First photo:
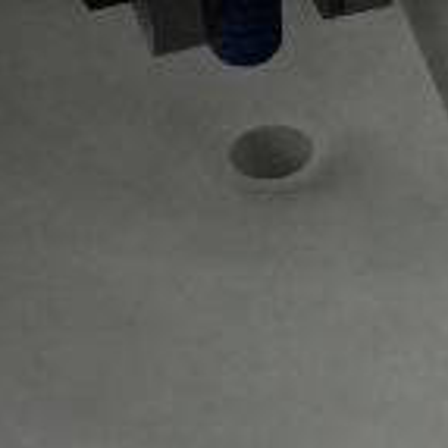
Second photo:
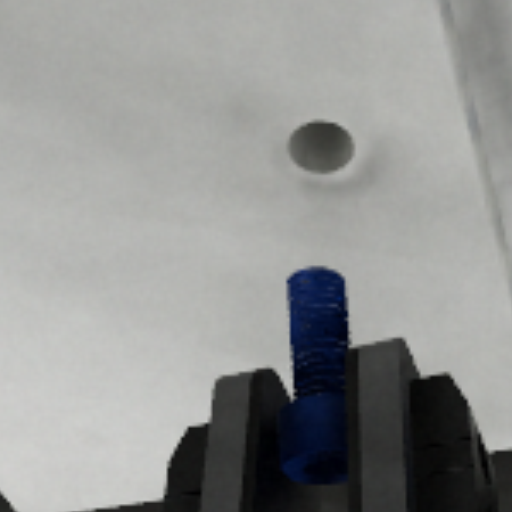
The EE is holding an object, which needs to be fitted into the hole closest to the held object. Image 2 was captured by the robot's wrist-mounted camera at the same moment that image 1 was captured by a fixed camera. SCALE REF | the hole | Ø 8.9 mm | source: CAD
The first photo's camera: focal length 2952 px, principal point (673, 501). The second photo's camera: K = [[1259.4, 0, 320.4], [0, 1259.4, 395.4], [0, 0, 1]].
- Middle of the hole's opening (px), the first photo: (271, 150)
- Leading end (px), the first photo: (245, 38)
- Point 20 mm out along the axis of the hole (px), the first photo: (250, 7)
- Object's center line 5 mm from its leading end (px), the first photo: (243, 9)
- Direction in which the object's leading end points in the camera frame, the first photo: [-0.09, 0.45, 0.89]
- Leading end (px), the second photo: (316, 280)
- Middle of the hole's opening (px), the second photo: (321, 148)
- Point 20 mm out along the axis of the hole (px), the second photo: (316, 249)
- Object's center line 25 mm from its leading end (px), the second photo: (328, 457)
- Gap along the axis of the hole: 20.2 mm
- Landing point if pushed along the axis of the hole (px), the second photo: (320, 178)
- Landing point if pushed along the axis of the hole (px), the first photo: (267, 182)

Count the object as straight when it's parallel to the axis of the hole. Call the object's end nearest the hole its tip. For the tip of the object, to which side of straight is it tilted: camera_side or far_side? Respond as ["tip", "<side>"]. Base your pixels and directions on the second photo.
["tip", "camera_side"]

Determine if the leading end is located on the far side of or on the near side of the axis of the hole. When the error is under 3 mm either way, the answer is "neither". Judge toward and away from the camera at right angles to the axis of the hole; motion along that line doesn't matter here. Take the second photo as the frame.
Far side

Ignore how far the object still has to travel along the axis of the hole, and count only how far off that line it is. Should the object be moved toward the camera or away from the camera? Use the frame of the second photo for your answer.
toward the camera

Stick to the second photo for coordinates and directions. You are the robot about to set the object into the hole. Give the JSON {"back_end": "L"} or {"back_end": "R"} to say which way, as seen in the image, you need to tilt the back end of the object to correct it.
{"back_end": "L"}

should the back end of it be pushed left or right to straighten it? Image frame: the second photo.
left
